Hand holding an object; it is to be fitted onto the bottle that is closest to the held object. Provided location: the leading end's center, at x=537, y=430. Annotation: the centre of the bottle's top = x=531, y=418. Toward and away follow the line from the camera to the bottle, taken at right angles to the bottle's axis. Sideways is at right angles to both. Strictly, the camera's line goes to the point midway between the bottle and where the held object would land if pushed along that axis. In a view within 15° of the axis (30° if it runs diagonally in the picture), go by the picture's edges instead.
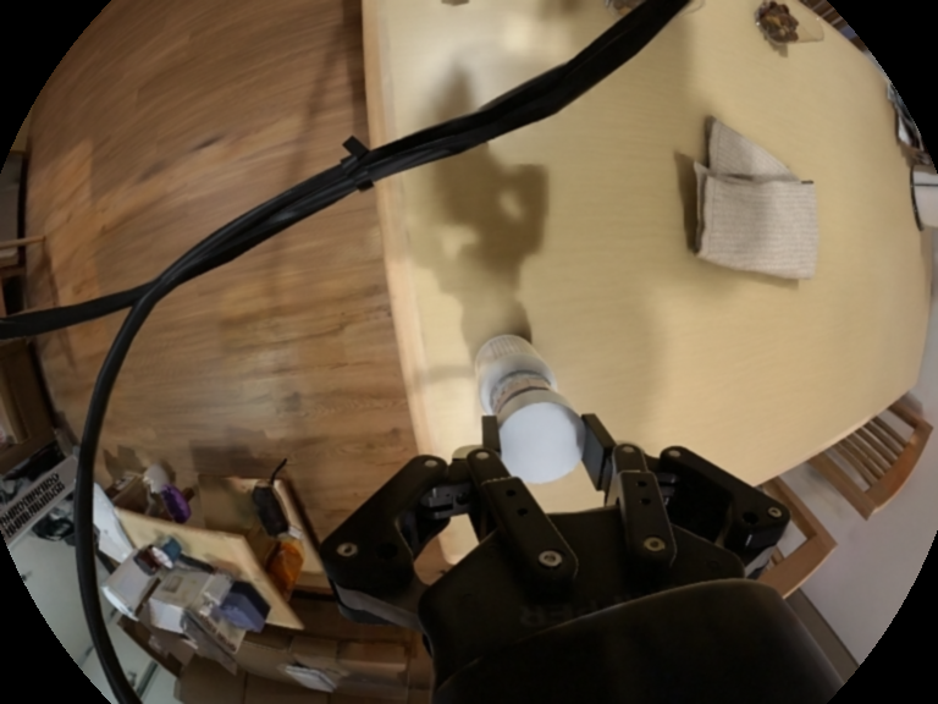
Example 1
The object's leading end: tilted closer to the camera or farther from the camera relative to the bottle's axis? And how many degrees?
5° farther
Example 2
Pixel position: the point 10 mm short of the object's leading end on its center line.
x=540, y=439
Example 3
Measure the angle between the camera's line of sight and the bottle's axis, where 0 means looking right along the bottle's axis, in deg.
30
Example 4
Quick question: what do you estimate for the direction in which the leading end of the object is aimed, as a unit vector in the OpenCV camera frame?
[0.05, -0.22, 0.98]
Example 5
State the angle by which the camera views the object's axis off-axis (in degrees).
27
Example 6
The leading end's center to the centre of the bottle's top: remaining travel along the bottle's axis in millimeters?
14 mm
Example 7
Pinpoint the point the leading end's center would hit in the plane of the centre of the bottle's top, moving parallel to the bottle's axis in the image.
x=531, y=418
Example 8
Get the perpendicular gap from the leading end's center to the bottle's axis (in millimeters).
0
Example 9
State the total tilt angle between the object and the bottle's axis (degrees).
6
